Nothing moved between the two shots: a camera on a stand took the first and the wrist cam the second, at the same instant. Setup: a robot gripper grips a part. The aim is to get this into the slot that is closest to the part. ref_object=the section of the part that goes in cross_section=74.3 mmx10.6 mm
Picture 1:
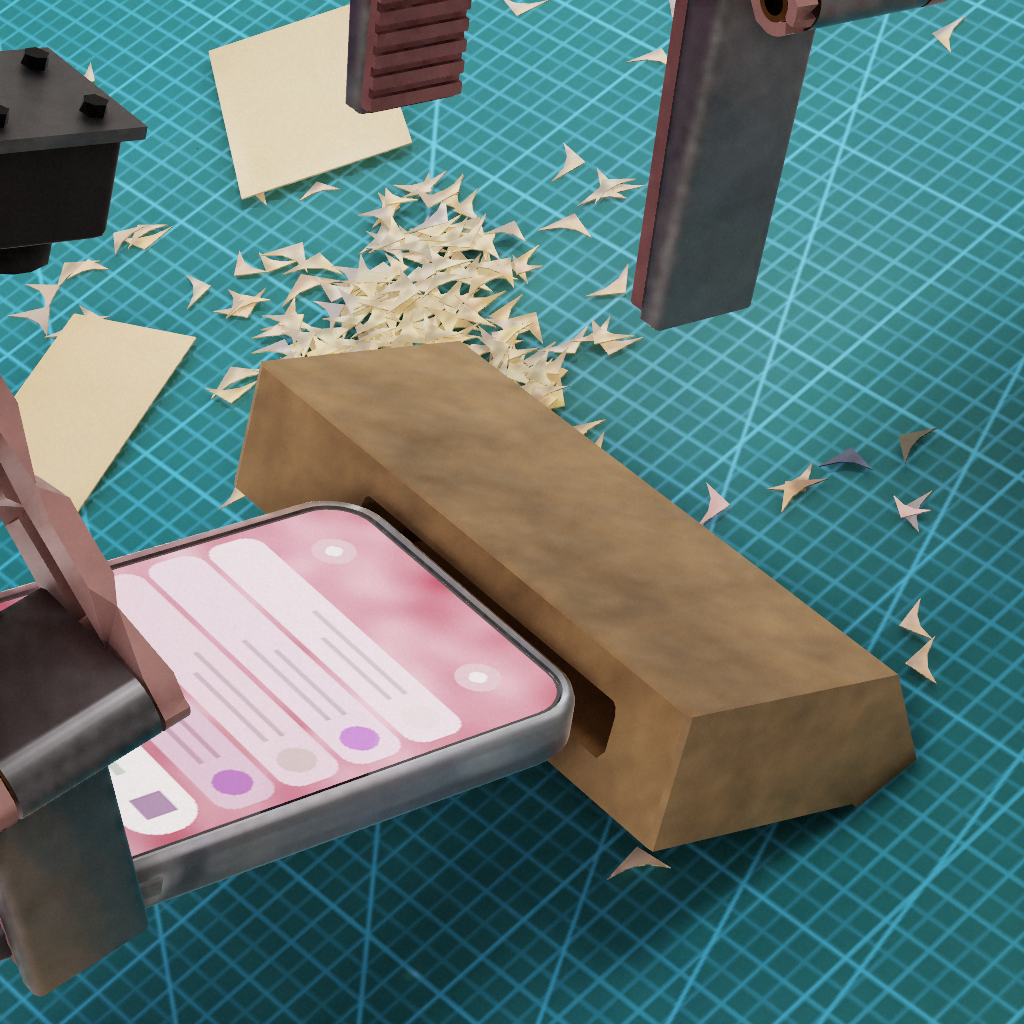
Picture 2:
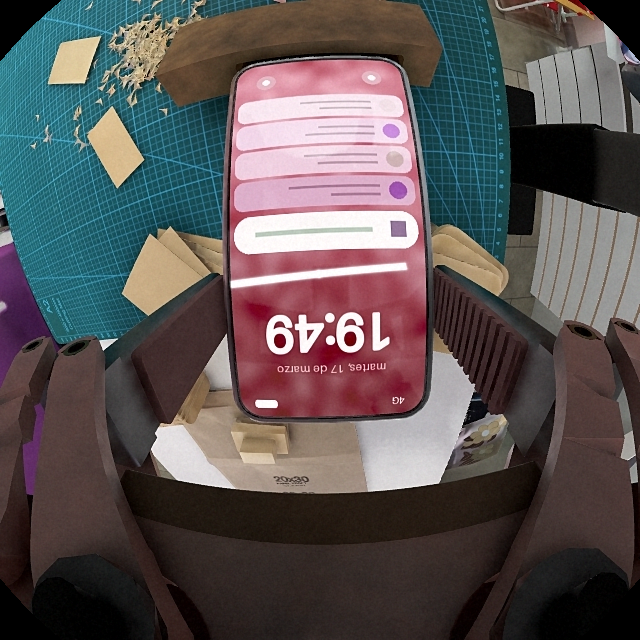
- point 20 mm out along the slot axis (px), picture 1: (389, 638)
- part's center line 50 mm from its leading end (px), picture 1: (231, 690)
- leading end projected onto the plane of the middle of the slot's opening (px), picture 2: (318, 59)
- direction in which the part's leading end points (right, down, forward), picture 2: [-0.04, -0.99, -0.12]
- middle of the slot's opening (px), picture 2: (319, 62)
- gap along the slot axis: 2.6 mm
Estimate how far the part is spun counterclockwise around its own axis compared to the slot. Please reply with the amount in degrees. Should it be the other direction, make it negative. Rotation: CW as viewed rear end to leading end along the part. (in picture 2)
-1
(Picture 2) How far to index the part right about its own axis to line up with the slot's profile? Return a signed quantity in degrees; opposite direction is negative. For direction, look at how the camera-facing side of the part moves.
-1
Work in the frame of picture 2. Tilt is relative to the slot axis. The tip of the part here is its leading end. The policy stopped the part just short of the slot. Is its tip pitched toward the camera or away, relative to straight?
Its tip is pitched toward the camera.
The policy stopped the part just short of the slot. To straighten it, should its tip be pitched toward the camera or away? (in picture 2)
Its tip should be pitched away from the camera.
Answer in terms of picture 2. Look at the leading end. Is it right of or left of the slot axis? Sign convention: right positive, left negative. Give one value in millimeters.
-0.3
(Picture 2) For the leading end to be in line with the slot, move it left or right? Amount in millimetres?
right, 0.3 mm
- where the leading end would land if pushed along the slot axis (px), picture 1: (480, 611)
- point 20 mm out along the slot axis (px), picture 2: (319, 88)
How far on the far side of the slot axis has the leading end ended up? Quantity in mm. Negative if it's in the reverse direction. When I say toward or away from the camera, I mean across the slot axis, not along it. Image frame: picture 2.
-2.1
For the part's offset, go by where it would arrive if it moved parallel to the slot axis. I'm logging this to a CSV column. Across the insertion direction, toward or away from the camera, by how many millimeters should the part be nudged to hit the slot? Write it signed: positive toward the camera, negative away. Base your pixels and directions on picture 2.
-2.1
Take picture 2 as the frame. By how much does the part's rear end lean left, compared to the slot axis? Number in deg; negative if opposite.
-1
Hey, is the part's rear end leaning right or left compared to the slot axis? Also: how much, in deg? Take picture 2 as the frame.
right, 1°
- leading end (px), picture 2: (318, 62)
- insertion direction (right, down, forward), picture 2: [-0.02, -1.00, 0.03]
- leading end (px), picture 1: (469, 613)
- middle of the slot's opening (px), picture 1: (478, 622)
